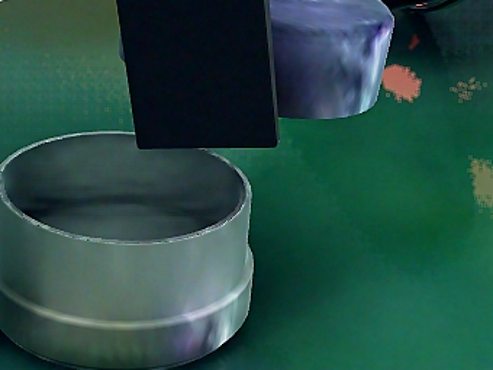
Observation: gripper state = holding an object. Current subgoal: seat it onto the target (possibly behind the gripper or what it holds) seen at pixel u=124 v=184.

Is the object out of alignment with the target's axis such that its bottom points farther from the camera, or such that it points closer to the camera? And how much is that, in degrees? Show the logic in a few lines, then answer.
If it were straight, the object would be seen about 69° from end-on
It's seen about 73° from end-on
Its top leans 73 - 69 = 4° farther from the camera, so its bottom points closer to the camera
Final answer: Closer, 4°

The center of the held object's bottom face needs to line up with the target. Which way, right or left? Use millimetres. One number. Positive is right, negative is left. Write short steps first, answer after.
Bottom at [249, 69], target at [124, 184]
Gap along the axis ≈ 22.4 mm
Pushed straight on, it lands at [242, 154]
Its miss has a component of 115.3 px right
Scale that way ≈ 4.26 px/mm
Offset = 115.3 / 4.26 = 27.1 mm
Final answer: -27.1

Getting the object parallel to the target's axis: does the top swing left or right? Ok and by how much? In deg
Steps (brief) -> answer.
Bottom at [249, 69]
10 mm back along its center line: [257, 29]
If it were straight, that would be at [253, 29]
The difference has a component of 4.1 px right
At about 4.28 px/mm, that's 4.1 / 4.28 = 1.0 mm
Its top leans asin(1.0 / 10) = 6° that way, so its bottom points left
Final answer: Left, 6°

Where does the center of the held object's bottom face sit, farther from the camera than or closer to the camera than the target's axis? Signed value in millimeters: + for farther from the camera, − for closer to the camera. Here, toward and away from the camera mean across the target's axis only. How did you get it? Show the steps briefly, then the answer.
Bottom at [249, 69], target at [124, 184]
Gap along the axis ≈ 22.4 mm
Pushed straight on, it lands at [242, 154]
Its miss has a component of 37.6 px farther from the camera
Scale that way ≈ 1.84 px/mm
Offset = 37.6 / 1.84 = 20.4 mm
Final answer: 20.4
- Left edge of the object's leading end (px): [118, 46]
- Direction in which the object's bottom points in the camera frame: [-0.21, 0.89, 0.39]
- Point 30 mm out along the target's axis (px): [129, 60]
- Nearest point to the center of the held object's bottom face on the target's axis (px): [128, 93]
